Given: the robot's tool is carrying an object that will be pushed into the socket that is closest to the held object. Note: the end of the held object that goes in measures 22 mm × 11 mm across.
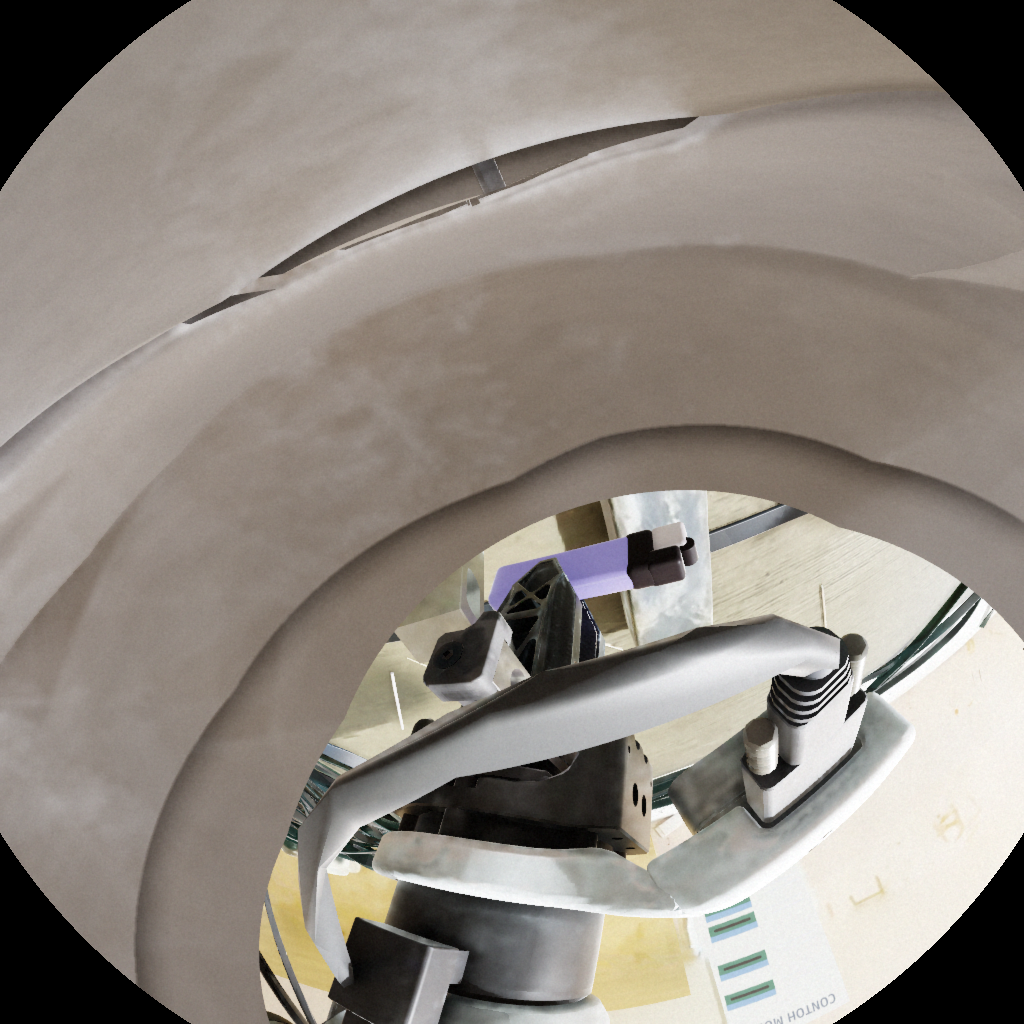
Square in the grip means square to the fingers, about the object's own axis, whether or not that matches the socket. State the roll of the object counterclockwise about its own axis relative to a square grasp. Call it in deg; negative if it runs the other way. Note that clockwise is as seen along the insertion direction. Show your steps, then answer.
Across its leading end, its midline runs from [490, 583] to [500, 597]
Square in the fingers, that would run from [490, 583] to [500, 598]
So it's rolled about 2° counterclockwise
Final answer: +2

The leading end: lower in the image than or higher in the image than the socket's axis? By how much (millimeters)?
1.8 mm lower

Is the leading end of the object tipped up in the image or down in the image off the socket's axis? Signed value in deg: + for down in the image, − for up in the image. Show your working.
Leading end at [495, 590]
50 mm back along its center line: [609, 566]
If it were straight, that would be at [608, 551]
The difference has a component of 13.4 px down in the image
At about 2.53 px/mm, that's 13.4 / 2.53 = 5.3 mm
Its tail end leans asin(5.3 / 50) = 6° that way, so its leading end points up in the image
Final answer: -6

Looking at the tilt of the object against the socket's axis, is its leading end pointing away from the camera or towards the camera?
Away

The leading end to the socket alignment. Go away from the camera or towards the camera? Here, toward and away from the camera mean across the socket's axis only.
Towards

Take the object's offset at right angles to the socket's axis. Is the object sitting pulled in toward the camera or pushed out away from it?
Pushed out away from the camera, 9.8 mm.

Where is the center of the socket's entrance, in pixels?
[473, 593]

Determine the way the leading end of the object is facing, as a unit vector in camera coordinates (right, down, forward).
[-0.87, 0.25, 0.41]

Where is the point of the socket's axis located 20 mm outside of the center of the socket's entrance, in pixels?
[520, 577]

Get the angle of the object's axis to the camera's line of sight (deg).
61

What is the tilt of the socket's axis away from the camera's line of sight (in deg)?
74

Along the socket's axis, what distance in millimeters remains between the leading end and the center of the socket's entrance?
6.6 mm

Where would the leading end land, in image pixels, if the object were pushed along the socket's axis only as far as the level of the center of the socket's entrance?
[480, 595]

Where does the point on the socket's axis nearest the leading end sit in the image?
[488, 588]
